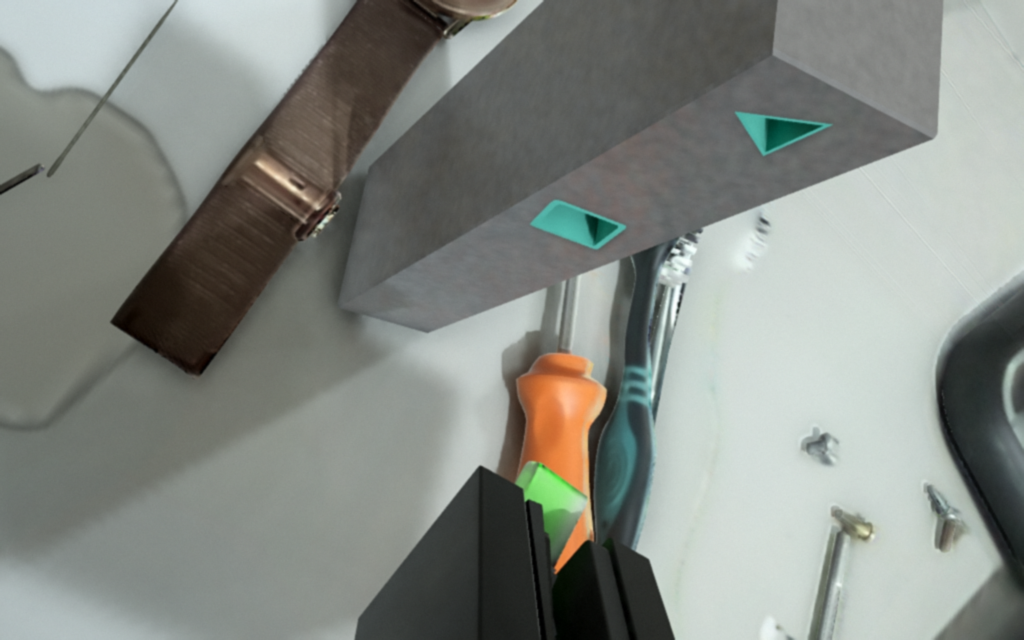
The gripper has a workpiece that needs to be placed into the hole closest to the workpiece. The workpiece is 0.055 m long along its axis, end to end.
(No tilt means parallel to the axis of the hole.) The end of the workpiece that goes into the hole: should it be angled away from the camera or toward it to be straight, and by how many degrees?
Toward the camera, 2°

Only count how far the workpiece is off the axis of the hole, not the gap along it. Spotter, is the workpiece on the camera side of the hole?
No

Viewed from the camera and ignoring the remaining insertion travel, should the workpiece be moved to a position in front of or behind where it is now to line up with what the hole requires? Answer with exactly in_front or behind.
in_front

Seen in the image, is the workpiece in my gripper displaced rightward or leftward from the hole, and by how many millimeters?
Rightward, 2.8 mm

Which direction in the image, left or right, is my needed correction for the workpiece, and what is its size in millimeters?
Left, 2.8 mm

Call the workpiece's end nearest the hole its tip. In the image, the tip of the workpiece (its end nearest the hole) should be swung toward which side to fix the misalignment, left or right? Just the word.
left

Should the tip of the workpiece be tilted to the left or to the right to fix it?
The tip should be tilted to the left.
